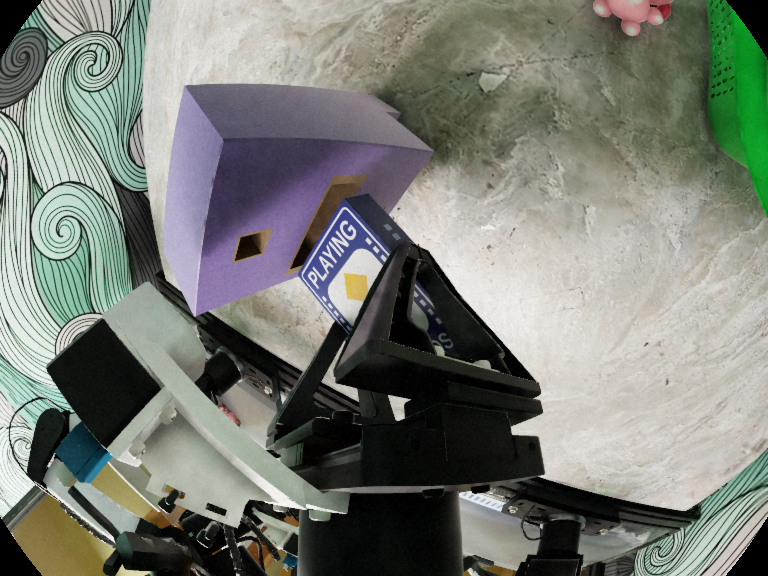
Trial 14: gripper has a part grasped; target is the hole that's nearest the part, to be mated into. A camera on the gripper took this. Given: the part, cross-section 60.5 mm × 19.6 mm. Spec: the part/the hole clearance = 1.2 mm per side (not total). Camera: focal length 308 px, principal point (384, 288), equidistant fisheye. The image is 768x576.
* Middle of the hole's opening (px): (322, 228)
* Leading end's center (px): (329, 236)
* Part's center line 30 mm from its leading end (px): (365, 277)
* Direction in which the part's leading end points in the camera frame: [-0.65, -0.75, 0.11]
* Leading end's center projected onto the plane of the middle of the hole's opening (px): (321, 226)
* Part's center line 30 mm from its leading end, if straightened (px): (364, 277)
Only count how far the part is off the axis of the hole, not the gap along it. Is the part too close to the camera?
Yes.
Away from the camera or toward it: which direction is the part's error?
Toward the camera.
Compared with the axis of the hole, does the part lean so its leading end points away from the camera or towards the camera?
Towards
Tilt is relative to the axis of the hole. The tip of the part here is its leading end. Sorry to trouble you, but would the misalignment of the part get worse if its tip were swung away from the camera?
No
